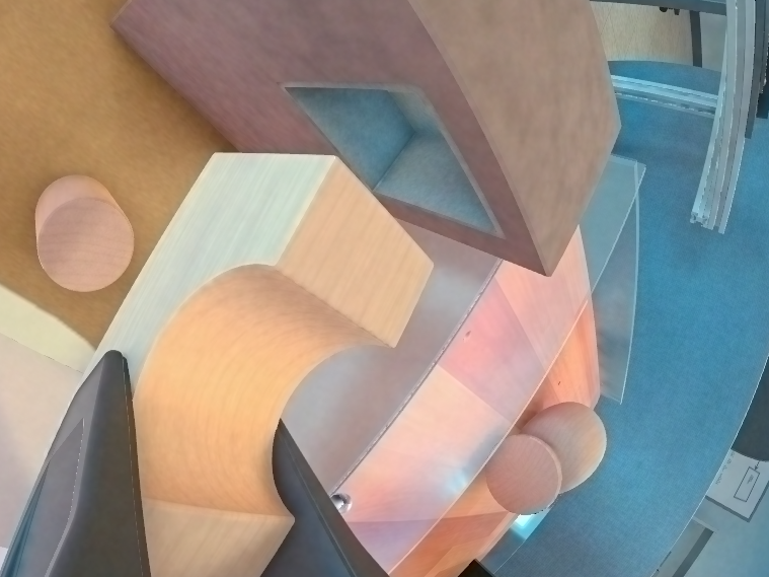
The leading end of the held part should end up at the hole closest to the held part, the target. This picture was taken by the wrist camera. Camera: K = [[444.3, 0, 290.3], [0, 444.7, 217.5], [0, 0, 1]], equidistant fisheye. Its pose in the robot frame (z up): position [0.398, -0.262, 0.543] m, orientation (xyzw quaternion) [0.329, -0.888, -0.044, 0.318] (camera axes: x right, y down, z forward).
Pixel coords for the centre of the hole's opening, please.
(388, 155)
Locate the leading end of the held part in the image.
(321, 205)
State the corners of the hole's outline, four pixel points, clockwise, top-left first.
(283, 87), (415, 91), (497, 233), (372, 191)
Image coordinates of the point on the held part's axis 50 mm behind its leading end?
(169, 475)
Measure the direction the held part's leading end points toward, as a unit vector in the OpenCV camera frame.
[0.48, -0.84, 0.24]
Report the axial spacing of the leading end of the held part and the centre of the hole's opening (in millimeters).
14.6 mm
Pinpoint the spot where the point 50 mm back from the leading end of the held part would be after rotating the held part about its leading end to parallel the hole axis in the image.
(137, 438)
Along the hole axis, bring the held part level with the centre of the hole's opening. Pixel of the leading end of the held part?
(373, 138)
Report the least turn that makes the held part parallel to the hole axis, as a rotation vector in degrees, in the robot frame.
[-10, 0, -3]
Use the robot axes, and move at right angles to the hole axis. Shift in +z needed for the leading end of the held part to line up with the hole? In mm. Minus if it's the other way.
+1.0
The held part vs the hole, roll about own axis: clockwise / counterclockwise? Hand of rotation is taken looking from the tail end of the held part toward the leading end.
Clockwise
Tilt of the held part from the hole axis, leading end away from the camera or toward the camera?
Away
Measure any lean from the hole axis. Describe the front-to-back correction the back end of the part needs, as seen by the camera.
Leaning away from the camera
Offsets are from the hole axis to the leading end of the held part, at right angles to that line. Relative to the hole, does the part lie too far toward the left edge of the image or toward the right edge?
It lies too far toward the left edge.
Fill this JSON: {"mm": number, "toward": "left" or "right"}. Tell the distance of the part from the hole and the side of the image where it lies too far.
{"mm": 3.8, "toward": "left"}
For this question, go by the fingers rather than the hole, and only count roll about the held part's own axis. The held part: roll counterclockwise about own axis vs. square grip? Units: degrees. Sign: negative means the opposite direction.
-4.6
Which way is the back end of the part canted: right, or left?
It's canted right.
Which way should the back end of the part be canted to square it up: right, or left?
It should be canted left.
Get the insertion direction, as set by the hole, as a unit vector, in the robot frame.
[0.00, -1.00, 0.00]
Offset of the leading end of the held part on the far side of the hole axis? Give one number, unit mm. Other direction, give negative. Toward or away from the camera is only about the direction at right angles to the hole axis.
-2.0
